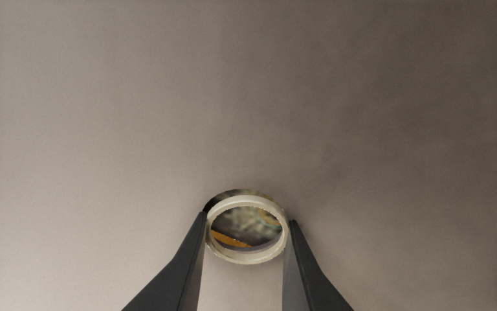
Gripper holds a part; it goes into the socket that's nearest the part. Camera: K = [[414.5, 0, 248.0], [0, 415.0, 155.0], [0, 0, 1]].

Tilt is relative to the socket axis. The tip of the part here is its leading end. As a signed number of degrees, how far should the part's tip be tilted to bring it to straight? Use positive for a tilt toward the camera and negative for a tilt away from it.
+1.7°
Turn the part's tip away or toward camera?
toward
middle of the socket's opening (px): [243, 221]
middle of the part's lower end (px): [246, 228]
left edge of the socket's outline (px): [200, 219]
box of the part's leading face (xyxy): [204, 194, 289, 258]
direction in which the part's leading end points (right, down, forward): [0.02, -0.54, 0.84]
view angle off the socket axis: 43.8°
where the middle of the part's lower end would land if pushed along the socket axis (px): [246, 224]
